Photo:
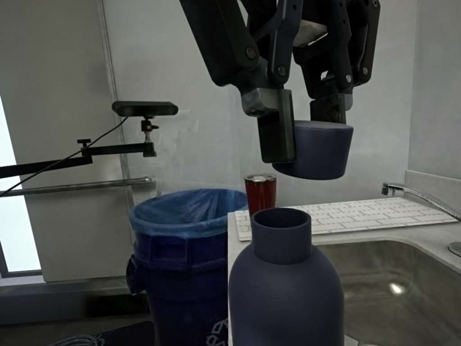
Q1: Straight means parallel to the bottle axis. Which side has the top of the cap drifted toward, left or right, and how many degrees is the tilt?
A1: Right, 8°
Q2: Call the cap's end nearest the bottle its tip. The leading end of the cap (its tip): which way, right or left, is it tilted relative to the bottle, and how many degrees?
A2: Left, 8°
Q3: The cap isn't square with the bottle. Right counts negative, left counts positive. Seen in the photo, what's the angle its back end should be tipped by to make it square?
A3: 8°
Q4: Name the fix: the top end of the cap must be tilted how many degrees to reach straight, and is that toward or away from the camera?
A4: 7 degrees away from the camera
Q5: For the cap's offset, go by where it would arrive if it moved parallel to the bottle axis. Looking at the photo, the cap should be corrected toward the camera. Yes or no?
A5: Yes
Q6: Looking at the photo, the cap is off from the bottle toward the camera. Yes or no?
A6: No
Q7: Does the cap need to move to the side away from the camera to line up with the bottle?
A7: No
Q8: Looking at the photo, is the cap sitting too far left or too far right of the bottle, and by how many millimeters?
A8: Too far right, 16.6 mm
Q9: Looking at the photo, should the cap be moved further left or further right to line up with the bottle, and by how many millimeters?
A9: Further left, 16.6 mm
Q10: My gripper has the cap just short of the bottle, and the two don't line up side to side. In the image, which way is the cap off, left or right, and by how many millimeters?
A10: Right, 16.6 mm
